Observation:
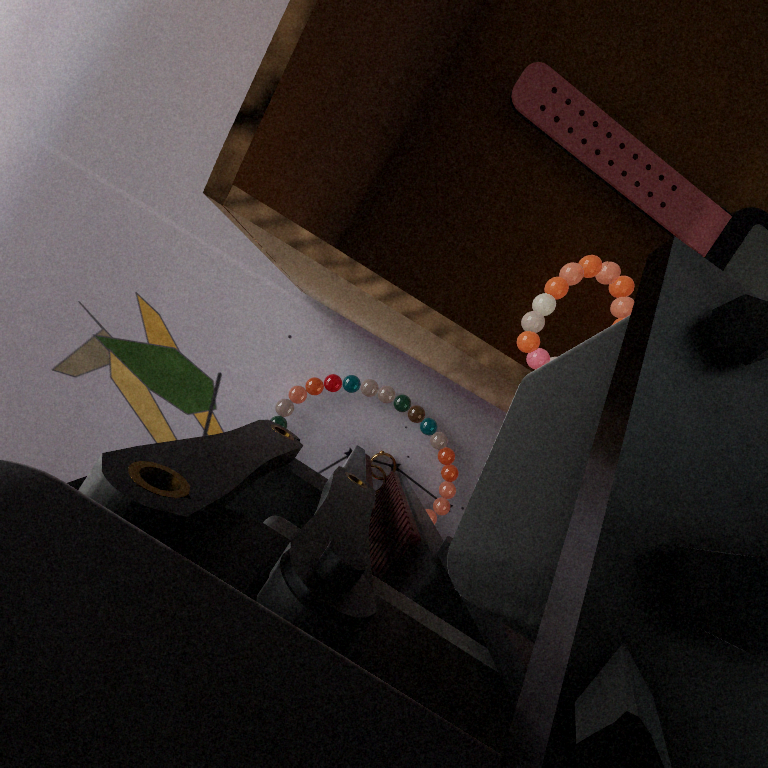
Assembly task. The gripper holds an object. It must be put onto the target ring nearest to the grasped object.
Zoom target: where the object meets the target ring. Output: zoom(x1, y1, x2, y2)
zoom(320, 430, 420, 530)
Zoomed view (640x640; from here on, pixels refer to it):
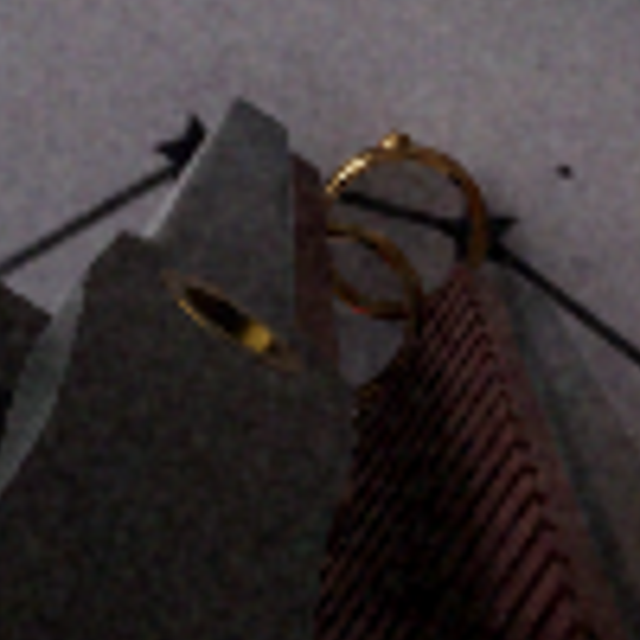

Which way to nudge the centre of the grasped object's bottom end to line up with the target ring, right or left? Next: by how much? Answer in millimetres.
Right, 5.4 mm

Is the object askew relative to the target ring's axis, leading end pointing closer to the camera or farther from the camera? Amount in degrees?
Farther, 7.1°

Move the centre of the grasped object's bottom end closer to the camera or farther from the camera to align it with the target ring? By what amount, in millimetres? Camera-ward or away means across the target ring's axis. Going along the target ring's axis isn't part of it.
Closer, 2.9 mm

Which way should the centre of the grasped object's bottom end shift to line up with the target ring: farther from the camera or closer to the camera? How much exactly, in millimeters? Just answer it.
Closer, 2.9 mm

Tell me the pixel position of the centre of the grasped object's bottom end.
(335, 313)

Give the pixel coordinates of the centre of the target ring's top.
(400, 230)

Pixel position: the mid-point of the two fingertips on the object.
(303, 352)

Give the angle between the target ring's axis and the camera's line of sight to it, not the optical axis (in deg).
18.0°

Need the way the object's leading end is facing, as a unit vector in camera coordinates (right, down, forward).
[-0.08, 0.04, 1.00]

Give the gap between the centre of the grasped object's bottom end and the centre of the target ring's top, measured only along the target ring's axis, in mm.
5.2 mm

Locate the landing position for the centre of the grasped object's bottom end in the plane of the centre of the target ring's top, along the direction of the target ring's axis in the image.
(332, 287)
